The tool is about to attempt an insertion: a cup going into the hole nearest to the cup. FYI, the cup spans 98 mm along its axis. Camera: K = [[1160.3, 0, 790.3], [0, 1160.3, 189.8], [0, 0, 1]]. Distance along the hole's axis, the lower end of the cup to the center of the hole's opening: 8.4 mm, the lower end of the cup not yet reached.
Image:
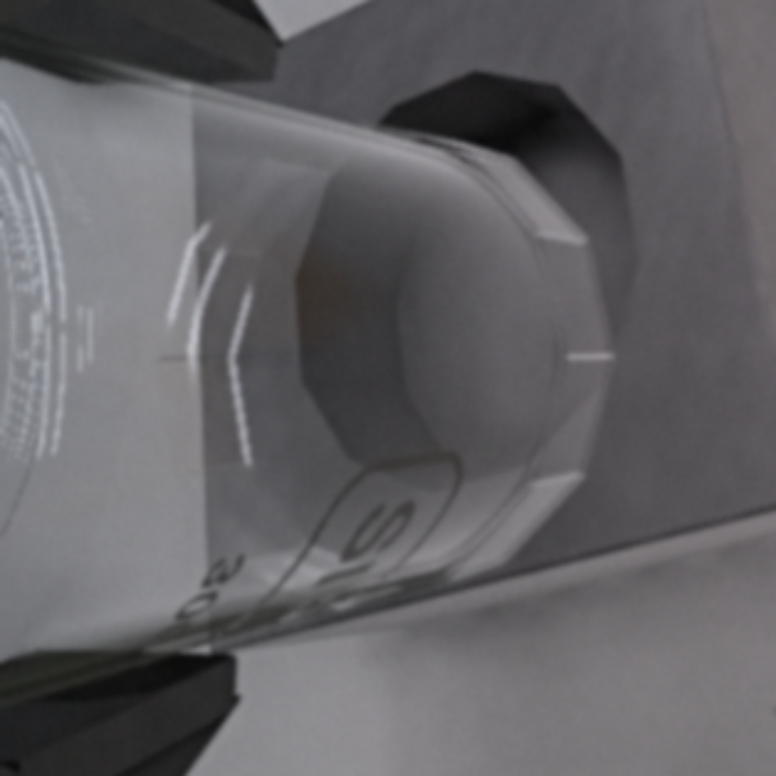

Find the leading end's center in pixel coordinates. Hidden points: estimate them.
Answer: x=412, y=357

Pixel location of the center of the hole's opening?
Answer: x=454, y=272

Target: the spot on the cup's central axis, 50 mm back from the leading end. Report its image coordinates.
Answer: x=183, y=358

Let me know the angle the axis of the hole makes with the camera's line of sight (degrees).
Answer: 41°

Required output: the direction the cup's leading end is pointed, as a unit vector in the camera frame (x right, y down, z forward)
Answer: [0.29, 0.13, 0.95]

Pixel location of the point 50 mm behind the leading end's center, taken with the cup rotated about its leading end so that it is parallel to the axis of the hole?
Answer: x=154, y=316

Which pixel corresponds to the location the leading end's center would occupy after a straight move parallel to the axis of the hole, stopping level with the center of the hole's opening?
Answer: x=444, y=362

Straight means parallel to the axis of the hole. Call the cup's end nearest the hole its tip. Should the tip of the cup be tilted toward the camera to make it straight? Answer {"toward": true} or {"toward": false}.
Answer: {"toward": true}

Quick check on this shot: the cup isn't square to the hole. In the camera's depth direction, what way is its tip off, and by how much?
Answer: Away from the camera, 8°

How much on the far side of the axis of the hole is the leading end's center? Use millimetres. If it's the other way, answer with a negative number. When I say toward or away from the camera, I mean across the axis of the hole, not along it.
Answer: -3.0

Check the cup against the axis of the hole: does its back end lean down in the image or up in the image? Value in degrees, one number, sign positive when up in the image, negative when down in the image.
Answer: -5

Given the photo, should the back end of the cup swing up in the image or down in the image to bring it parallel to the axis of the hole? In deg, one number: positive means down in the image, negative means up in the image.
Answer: -5
